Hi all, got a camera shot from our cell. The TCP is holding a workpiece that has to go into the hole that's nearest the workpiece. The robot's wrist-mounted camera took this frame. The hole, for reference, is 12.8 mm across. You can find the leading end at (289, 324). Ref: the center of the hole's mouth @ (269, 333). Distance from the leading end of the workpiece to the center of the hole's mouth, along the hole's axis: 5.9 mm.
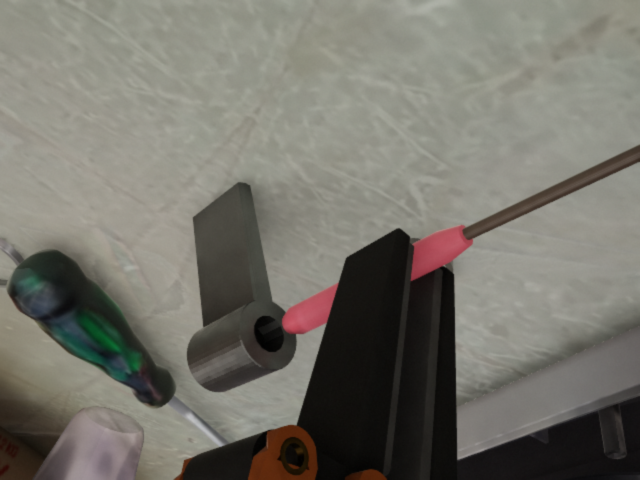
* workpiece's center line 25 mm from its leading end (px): (341, 299)
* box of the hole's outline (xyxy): [254, 315, 283, 351]
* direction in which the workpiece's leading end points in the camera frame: [-0.68, 0.40, 0.62]
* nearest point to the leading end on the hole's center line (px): (280, 328)
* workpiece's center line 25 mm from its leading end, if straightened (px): (341, 299)
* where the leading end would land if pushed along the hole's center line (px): (278, 329)
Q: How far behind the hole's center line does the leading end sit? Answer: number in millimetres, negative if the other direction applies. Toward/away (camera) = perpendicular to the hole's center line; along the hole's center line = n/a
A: 4.7
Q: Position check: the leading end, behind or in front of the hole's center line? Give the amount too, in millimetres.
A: behind, 4.7 mm
